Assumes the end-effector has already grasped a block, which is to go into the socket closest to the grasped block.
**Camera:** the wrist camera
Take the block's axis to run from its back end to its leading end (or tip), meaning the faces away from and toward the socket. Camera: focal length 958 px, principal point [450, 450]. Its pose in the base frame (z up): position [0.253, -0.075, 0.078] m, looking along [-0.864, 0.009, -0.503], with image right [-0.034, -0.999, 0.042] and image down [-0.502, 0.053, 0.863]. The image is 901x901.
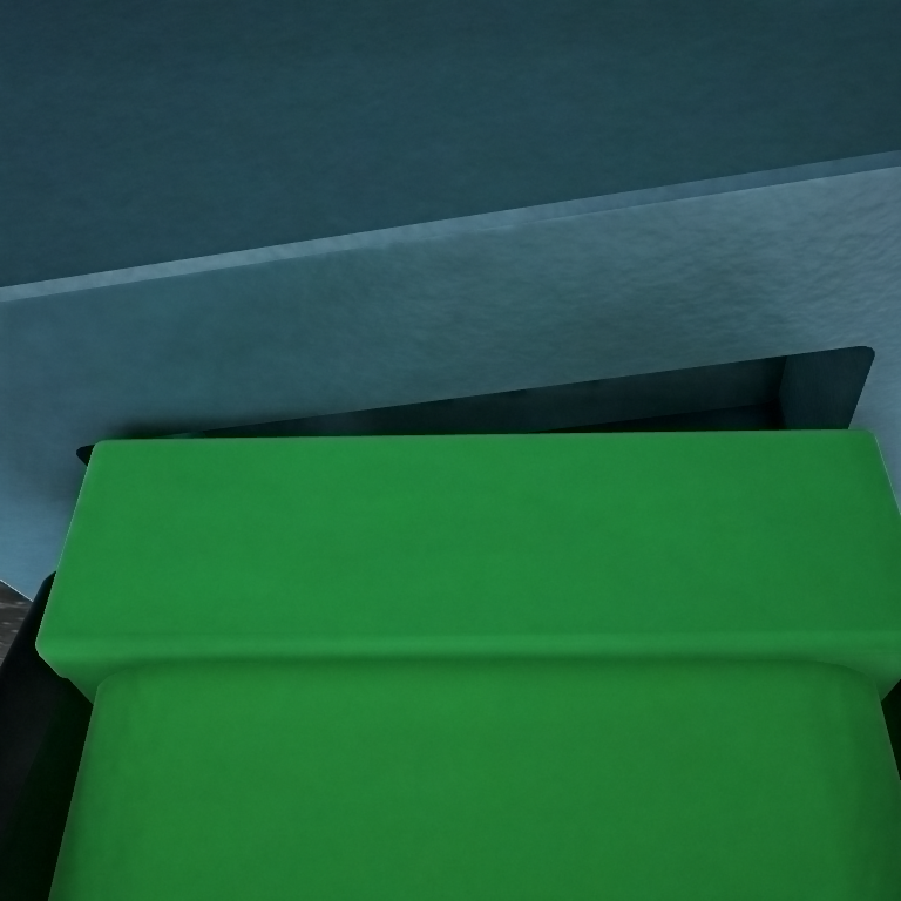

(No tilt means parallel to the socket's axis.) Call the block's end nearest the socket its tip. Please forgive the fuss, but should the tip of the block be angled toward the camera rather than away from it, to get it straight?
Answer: Yes
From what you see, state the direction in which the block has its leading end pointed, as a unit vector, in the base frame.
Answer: [-0.09, -0.05, -0.99]
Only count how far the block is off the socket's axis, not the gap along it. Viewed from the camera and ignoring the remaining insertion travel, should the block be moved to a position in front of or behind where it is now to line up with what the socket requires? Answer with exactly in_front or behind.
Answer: behind
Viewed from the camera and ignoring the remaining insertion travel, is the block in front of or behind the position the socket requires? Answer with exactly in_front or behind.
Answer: in_front
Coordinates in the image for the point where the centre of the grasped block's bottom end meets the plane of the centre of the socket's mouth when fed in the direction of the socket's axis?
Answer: [477, 486]
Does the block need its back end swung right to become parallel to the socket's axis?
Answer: Yes
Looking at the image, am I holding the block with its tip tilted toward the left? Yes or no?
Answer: No
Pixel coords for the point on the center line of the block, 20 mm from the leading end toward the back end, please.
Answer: [482, 746]
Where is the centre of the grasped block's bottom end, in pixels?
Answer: [480, 532]
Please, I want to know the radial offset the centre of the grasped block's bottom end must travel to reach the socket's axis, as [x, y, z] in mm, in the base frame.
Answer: [-2.0, -0.4, 0.0]
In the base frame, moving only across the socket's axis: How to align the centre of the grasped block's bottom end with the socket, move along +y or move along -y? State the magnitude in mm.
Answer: 0.4 mm -y
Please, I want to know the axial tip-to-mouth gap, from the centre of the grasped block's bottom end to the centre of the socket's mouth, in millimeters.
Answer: 4.9
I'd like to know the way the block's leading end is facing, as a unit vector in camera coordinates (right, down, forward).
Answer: [0.01, -0.82, 0.58]
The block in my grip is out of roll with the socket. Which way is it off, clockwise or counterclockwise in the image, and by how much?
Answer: Clockwise, by 8°.
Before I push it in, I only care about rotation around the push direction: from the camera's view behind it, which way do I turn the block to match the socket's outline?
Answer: Counterclockwise
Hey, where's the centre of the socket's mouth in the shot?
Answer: [482, 495]
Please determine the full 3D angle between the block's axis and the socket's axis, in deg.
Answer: 6
